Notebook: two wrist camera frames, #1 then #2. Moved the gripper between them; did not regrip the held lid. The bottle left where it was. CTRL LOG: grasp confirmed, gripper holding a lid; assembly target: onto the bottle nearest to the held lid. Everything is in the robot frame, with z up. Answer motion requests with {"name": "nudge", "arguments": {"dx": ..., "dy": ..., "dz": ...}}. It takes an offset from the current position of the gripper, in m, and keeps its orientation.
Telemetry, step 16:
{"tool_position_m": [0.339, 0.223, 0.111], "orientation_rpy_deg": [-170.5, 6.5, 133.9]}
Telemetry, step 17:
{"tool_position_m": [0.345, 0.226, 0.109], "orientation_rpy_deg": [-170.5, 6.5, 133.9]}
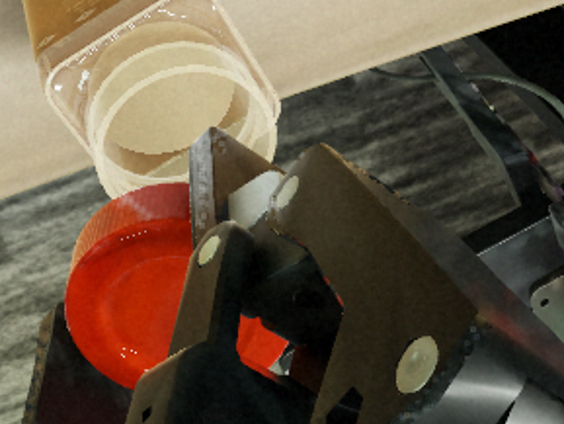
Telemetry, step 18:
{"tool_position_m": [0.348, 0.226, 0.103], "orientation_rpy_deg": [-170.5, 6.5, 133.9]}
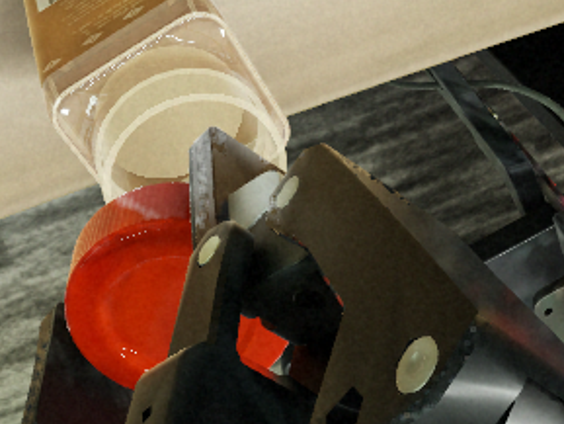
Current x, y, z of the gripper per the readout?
[0.348, 0.226, 0.103]
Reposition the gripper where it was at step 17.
{"name": "nudge", "arguments": {"dx": -0.003, "dy": 0.000, "dz": 0.006}}
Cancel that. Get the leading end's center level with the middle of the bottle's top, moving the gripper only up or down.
{"name": "nudge", "arguments": {"dx": 0.000, "dy": 0.000, "dz": -0.008}}
